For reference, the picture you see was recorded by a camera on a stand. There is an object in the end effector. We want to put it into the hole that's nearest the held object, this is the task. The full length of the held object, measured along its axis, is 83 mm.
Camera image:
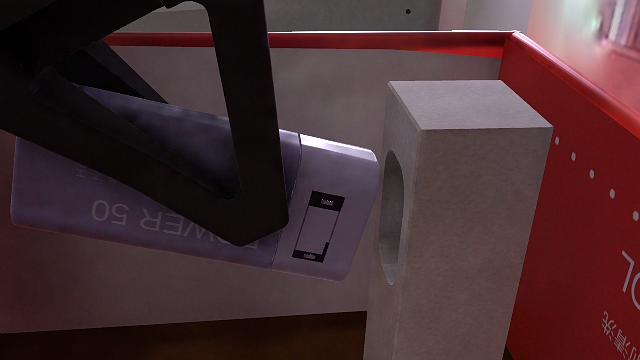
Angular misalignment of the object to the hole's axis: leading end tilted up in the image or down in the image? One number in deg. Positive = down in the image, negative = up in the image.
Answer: +13

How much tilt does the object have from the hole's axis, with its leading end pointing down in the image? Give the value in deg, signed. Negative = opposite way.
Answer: +13

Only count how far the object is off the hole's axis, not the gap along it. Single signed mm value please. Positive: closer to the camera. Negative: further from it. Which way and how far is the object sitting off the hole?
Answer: 6.2

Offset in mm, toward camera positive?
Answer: 6.2 mm

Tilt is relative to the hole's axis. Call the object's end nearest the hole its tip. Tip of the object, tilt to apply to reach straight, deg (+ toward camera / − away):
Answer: 6°

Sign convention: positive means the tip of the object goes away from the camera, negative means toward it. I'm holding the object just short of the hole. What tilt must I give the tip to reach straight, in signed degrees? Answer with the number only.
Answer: -6
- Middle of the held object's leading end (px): (356, 216)
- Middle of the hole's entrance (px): (390, 218)
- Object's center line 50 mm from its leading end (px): (166, 179)
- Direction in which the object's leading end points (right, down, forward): [0.96, 0.20, 0.21]
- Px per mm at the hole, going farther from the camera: 0.9
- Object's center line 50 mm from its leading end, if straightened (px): (163, 223)
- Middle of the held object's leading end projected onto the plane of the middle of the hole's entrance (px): (395, 215)
